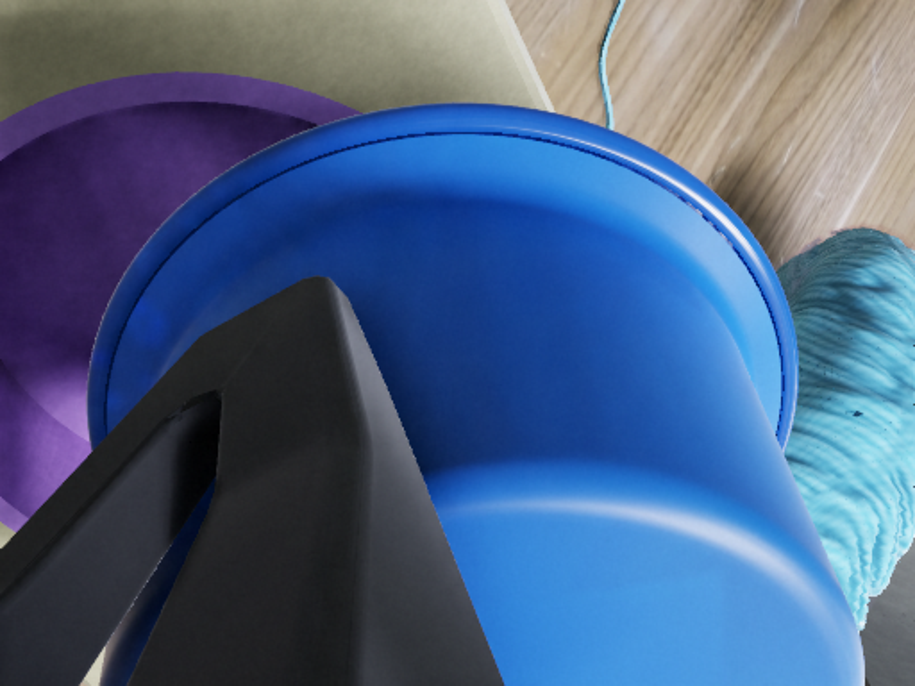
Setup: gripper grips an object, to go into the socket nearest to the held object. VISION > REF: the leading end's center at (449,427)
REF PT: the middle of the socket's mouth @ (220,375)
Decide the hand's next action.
Move the object 30.0 mm to the left and 14.9 mm away from the viewer. Then slide it straight in.
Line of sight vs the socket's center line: 36°
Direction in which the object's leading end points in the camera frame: [-0.08, -0.56, 0.82]
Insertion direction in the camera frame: [-0.08, -0.56, 0.83]
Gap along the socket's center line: 29.8 mm
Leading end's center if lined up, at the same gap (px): (195,515)
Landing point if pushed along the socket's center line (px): (434,297)
